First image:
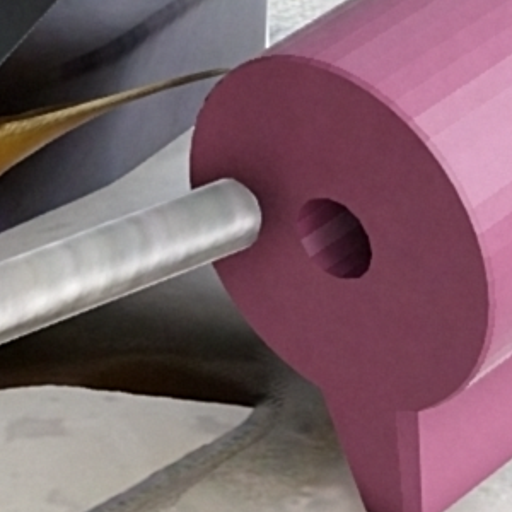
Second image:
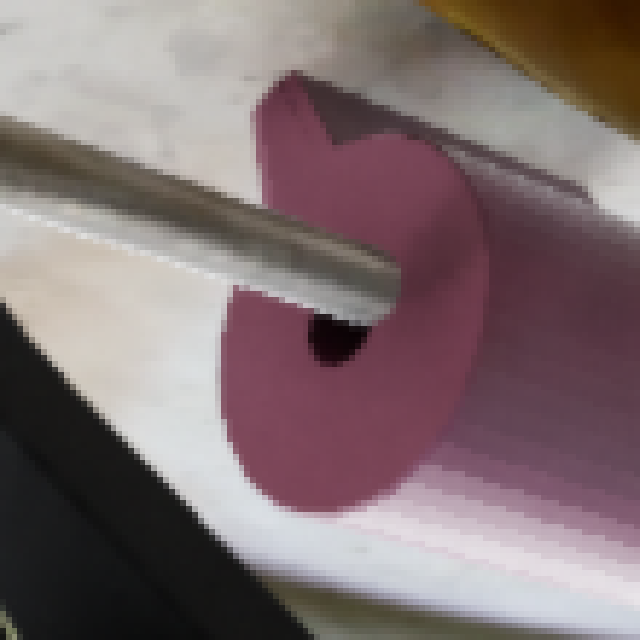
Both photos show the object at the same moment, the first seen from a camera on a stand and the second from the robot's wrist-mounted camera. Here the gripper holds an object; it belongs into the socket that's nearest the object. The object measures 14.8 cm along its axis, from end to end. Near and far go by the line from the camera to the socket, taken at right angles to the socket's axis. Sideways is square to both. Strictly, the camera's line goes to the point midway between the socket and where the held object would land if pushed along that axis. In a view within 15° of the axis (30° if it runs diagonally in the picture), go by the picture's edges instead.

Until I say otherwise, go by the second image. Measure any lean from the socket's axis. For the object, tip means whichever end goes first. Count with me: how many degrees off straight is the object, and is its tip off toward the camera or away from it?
10.7 degrees, away from the camera.
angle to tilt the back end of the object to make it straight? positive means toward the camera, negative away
-10.7°
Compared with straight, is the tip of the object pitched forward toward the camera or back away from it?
The tip is pitched back away from the camera.
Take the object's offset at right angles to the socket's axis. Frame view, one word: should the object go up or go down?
down
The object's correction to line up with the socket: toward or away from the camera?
Away
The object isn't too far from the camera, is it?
No, it isn't.
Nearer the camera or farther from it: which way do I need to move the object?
Farther from it.
